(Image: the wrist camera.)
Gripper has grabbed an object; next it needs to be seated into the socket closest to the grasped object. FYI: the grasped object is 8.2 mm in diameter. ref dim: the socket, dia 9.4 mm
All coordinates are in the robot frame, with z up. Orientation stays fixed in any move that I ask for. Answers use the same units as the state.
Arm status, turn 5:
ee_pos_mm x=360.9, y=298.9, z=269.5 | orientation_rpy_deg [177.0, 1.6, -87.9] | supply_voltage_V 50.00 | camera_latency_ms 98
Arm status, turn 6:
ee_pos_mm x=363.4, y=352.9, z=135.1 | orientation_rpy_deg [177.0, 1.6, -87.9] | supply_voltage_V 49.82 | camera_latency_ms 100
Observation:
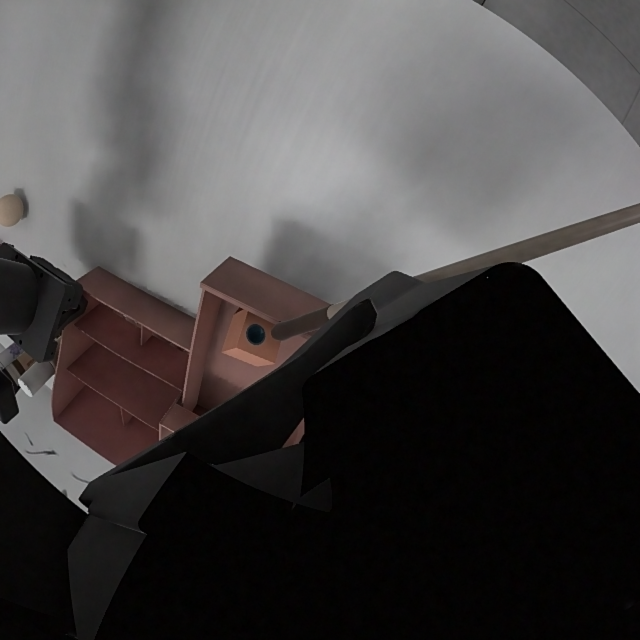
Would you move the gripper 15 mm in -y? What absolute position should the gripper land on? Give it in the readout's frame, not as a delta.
x=363.4, y=337.9, z=135.1
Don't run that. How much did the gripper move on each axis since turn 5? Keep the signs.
x=2.5, y=54.0, z=-134.4
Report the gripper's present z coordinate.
135.1 mm
